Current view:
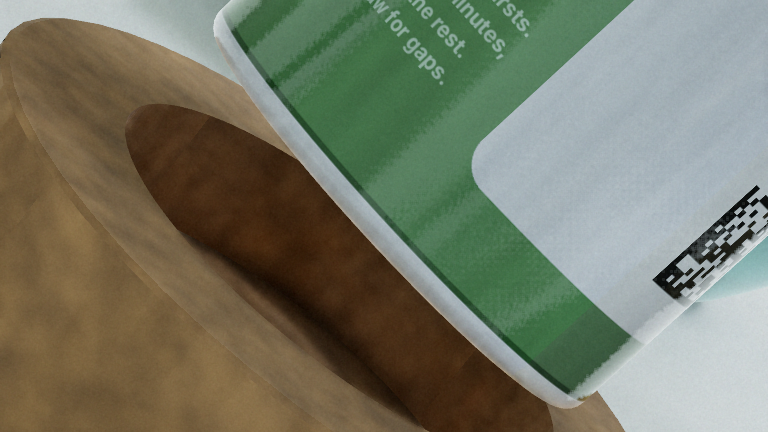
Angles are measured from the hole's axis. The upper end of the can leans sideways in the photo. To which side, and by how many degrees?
Right, 8°
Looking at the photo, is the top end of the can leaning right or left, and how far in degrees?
Right, 8°
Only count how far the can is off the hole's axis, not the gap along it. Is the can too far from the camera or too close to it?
Too close to the camera, by 1.1 mm.
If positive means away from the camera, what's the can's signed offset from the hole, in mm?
-1.1 mm
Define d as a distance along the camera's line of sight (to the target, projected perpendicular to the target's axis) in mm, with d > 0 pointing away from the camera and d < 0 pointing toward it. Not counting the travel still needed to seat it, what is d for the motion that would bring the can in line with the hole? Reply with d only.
1.1
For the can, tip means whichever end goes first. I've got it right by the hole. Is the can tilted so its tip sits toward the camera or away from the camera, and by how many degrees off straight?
Tip toward the camera, 9°
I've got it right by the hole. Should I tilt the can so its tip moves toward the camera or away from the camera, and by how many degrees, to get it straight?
Tip away from the camera, 9°
